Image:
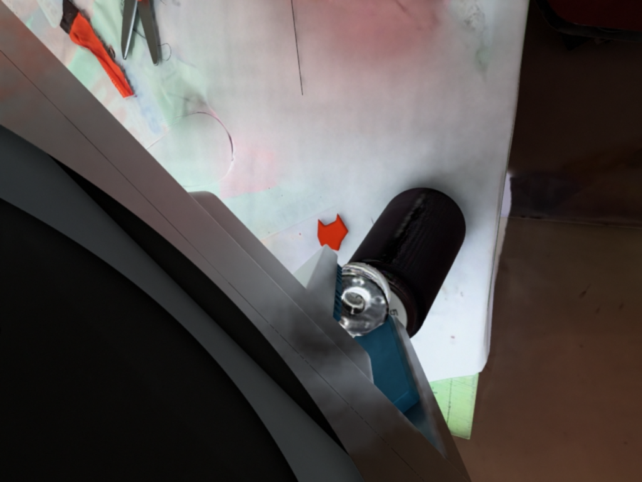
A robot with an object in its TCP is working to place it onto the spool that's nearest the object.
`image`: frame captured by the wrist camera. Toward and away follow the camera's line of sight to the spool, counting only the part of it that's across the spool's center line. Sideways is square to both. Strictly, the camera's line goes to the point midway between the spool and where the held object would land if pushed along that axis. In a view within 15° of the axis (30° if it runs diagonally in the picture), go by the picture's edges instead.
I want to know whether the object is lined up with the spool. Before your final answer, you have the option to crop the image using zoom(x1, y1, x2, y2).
zoom(220, 110, 510, 400)
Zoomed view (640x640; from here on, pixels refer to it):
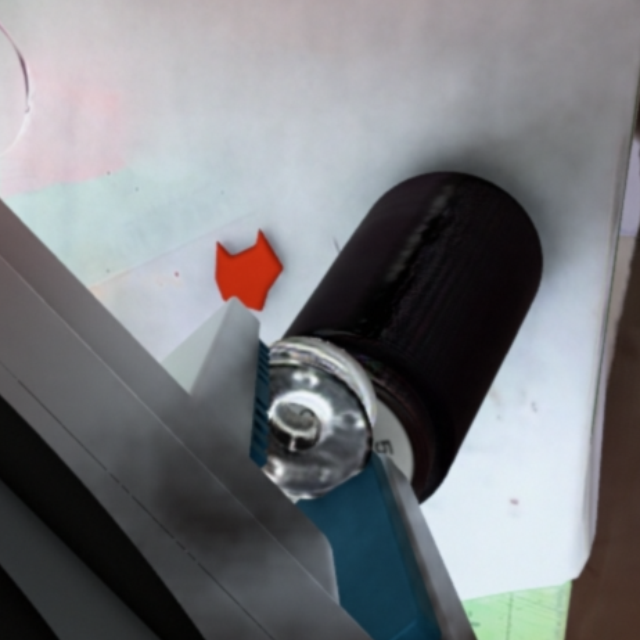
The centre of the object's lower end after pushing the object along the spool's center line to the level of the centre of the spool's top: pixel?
(331, 365)
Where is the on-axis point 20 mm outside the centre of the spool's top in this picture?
(292, 517)
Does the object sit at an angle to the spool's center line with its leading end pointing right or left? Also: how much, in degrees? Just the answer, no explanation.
left, 8°
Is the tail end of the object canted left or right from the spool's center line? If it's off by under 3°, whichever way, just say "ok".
right
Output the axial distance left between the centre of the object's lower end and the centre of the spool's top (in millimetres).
12.3 mm
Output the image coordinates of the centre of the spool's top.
(332, 451)
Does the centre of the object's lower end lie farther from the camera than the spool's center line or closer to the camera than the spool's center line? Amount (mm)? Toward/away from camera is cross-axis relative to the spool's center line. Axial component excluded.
closer, 13.8 mm
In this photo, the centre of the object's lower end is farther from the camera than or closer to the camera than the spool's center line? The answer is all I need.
closer
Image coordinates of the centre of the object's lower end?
(306, 398)
